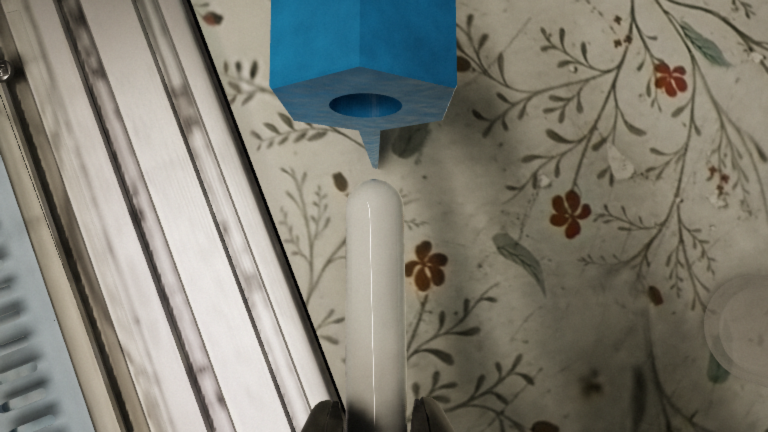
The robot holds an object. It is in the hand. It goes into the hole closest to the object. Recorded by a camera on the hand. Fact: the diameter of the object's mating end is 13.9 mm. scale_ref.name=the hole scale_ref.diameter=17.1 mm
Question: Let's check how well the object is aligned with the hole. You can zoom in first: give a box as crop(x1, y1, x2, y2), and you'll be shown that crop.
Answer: crop(270, 60, 630, 420)
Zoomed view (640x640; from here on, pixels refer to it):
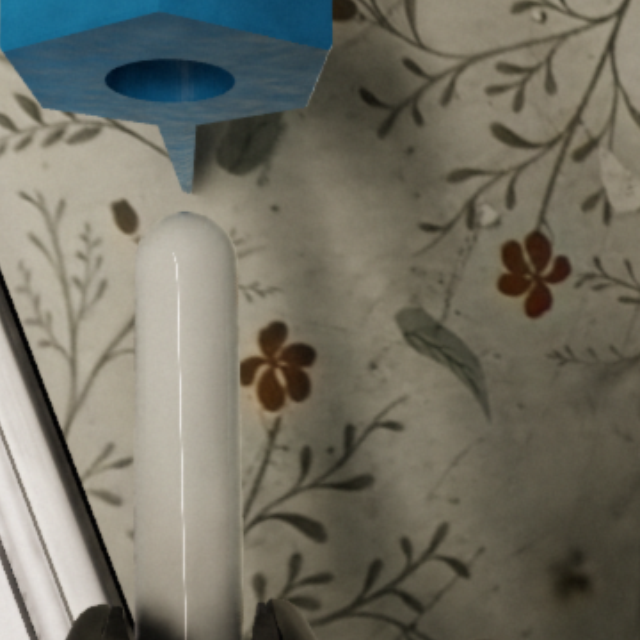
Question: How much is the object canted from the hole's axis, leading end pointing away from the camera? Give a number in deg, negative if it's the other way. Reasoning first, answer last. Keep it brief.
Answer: Leading end at [185, 211]
50 mm back along its center line: [188, 592]
If it were straight, that would be at [185, 614]
The difference has a component of 17.6 px away from the camera
At about 2.65 px/mm, that's 17.6 / 2.65 = 6.6 mm
Its tail end leans asin(6.6 / 50) = 8° that way, so its leading end points towards the camera
Answer: -8
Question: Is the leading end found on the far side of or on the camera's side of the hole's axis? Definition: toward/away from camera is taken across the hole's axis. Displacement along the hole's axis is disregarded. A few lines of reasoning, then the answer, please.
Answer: Leading end at [185, 211], hole at [170, 82]
Gap along the axis ≈ 17.5 mm
Pushed straight in, it lands at [186, 78]
Its miss has a component of 4.4 px towards the camera
Scale that way ≈ 2.55 px/mm
Offset = 4.4 / 2.55 = 1.7 mm
Answer: camera's side
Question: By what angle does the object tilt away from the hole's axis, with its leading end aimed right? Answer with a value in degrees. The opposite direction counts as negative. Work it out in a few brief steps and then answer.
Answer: Leading end at [185, 211]
50 mm back along its center line: [188, 592]
If it were straight, that would be at [185, 614]
The difference has a component of 3.3 px right
At about 7.86 px/mm, that's 3.3 / 7.86 = 0.4 mm
Its tail end leans asin(0.4 / 50) = 0° that way
Answer: 0
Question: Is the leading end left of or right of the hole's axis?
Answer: right
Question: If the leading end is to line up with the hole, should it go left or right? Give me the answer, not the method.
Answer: left
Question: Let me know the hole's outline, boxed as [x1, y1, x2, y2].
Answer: [105, 59, 235, 102]
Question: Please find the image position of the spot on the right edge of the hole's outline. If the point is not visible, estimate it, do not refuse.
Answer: [234, 83]
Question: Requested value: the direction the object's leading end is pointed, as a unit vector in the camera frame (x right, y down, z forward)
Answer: [-0.01, -1.00, -0.05]
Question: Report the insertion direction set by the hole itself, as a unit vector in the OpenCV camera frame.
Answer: [0.00, -1.00, 0.08]
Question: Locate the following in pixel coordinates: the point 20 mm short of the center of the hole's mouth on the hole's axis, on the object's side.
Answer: [169, 232]
